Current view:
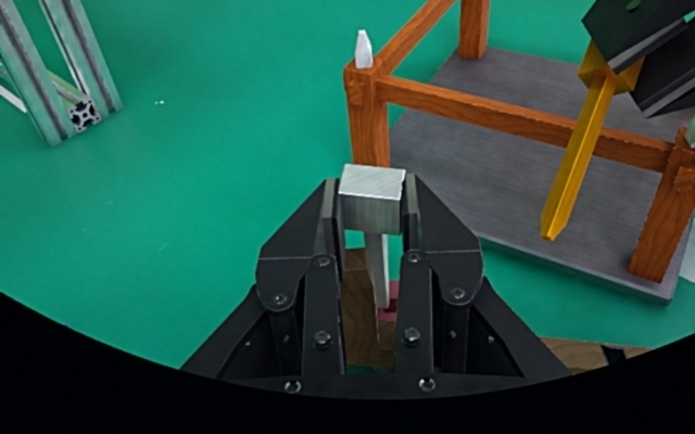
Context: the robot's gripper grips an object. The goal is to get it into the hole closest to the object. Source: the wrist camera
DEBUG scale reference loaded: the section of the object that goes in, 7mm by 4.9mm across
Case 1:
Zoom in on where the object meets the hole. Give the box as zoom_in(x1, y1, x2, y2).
zoom_in(340, 240, 450, 350)
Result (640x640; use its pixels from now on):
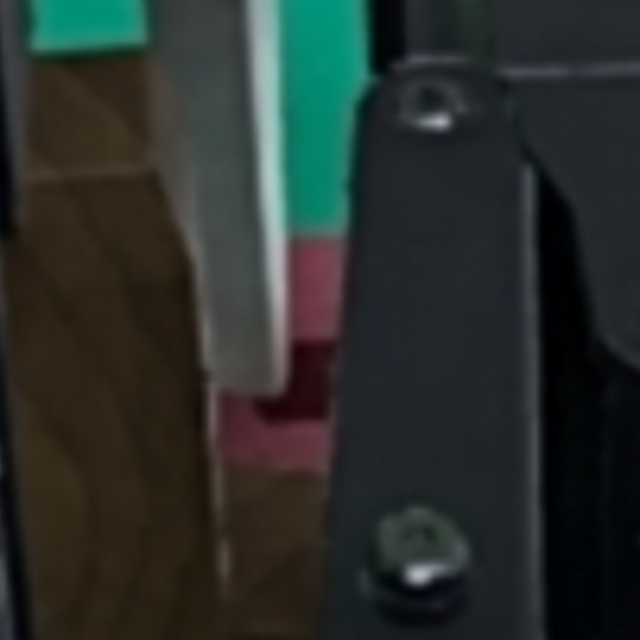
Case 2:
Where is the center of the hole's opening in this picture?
[316, 380]
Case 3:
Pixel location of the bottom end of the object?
[238, 378]
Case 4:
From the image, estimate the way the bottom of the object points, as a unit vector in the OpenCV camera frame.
[0.08, 0.57, 0.81]
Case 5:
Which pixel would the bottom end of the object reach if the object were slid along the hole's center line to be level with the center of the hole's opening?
[243, 440]
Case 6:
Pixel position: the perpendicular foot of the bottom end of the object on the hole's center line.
[312, 318]
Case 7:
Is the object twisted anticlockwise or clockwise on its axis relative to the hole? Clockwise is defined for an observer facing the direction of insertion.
Clockwise
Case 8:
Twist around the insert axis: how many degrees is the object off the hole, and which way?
12°, clockwise
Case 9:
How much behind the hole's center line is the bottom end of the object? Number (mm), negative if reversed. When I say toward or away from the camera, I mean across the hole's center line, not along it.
-5
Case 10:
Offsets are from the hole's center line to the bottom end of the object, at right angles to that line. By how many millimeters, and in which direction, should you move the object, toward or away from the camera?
5 mm away from the camera
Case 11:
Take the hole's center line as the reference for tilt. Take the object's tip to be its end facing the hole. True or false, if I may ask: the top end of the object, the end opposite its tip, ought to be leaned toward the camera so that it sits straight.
False
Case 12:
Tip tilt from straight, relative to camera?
10° away from the camera.
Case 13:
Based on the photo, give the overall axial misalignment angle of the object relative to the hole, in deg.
10°
